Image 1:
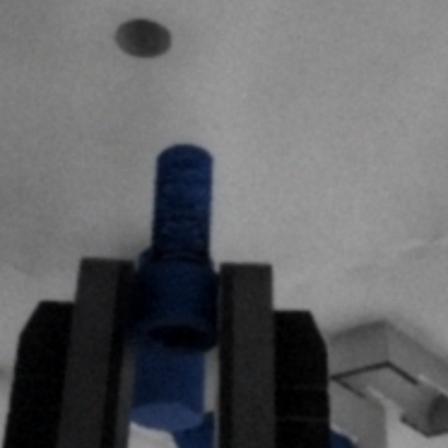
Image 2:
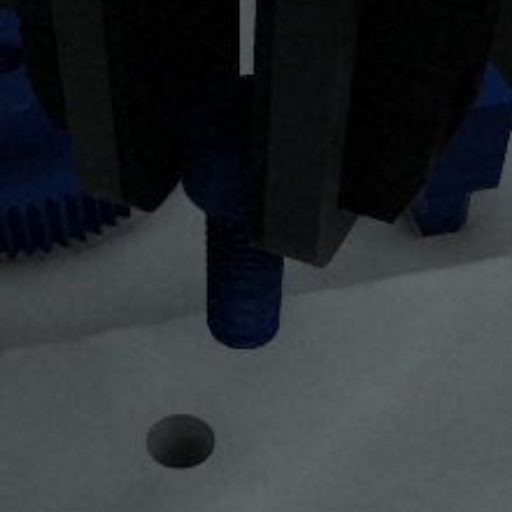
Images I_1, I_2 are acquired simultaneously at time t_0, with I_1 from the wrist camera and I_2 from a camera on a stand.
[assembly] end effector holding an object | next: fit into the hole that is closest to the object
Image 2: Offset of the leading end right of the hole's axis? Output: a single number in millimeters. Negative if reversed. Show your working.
Leading end at (242, 323), hole at (180, 440)
Gap along the axis ≈ 24.0 mm
Pushed straight in, it lands at (241, 451)
Its miss has a component of 61.0 px right
Scale that way ≈ 7.69 px/mm
Offset = 61.0 / 7.69 = 7.9 mm
Answer: +7.9
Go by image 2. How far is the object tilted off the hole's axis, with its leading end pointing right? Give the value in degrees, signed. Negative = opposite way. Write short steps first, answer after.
Leading end at (242, 323)
20 mm back along its center line: (243, 185)
If it were straight, that would be at (244, 184)
The difference has a component of 1.1 px left
At about 10.12 px/mm, that's 1.1 / 10.12 = 0.1 mm
Its back end leans asin(0.1 / 20) = 0° that way
Answer: 0
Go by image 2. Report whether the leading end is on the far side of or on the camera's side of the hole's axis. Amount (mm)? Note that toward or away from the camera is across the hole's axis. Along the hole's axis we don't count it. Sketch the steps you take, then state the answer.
Image 2: leading end at (242, 323), hole at (180, 440)
Image 1: leading end at (185, 158), hole at (143, 39)
Let g be the gap along the axis, d the offset away from image 2's camera, and s the offset to the right in image 2
s ≈ 7.9 mm
In image 2 it looks 12.9 mm out along the axis: 0.62 g + 0.79 d - 0.03 s = 12.9
In image 1 it looks 16.4 mm out along the axis: 0.75 g - 0.55 d - 0.36 s = 16.4
Solving: g = 24.0 mm, d = -2.2 mm
Answer: camera's side, 2.2 mm
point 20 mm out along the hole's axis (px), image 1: (133, 141)
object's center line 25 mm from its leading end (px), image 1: (174, 311)
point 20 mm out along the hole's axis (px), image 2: (174, 336)
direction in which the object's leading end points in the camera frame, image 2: [0.12, 0.64, 0.75]
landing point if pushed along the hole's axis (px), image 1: (193, 34)
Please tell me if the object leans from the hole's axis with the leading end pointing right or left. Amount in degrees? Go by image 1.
0 degrees
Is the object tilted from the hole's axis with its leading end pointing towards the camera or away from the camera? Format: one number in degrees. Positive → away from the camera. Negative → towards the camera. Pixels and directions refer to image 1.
0
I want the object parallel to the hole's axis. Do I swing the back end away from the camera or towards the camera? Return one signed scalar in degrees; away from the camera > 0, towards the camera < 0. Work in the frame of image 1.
0
